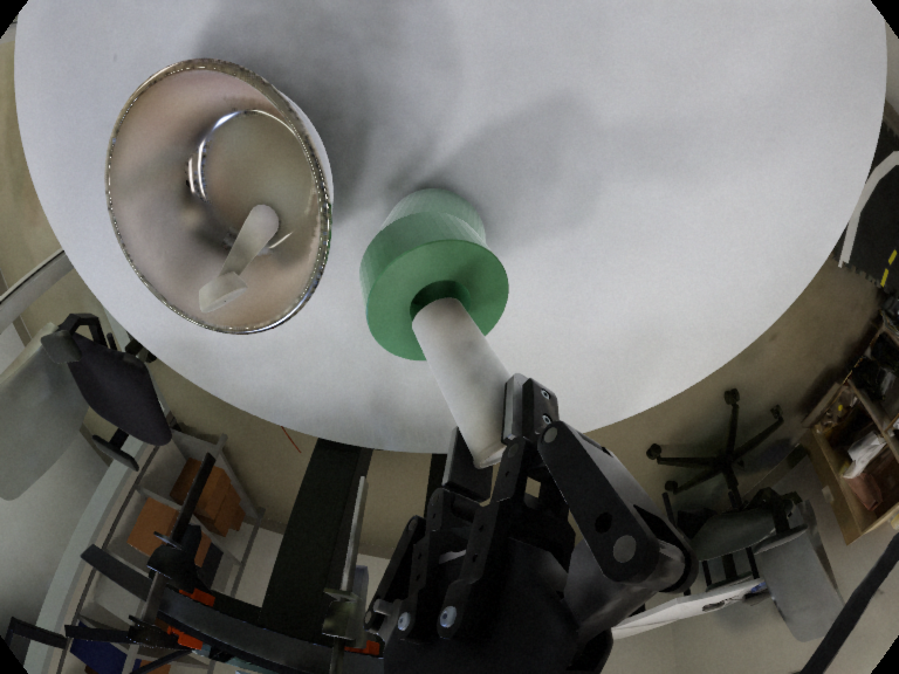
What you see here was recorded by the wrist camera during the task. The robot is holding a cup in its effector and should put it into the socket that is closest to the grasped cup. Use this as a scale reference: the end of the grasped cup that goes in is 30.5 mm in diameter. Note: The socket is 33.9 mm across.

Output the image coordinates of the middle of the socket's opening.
[440, 307]

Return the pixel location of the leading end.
[436, 316]

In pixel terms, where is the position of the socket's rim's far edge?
[450, 328]

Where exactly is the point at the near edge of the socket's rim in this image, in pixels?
[430, 283]

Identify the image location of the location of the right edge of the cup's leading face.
[461, 303]

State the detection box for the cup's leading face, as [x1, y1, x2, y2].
[411, 296, 461, 334]

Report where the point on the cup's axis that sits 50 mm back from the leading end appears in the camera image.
[483, 397]

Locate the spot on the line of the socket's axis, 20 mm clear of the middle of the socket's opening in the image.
[451, 330]

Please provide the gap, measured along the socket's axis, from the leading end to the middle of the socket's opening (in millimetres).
6 mm

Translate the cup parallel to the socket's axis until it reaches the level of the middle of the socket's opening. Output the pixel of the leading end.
[433, 309]

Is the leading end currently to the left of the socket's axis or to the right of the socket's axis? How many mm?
left, 4 mm

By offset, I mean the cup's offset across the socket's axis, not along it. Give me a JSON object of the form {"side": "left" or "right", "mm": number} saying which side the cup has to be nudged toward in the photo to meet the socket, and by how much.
{"side": "right", "mm": 4}

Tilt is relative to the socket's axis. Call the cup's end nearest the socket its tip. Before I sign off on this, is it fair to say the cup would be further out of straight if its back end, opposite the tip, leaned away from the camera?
Yes

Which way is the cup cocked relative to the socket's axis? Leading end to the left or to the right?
left

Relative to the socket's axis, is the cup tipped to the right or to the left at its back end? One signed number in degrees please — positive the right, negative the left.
+5
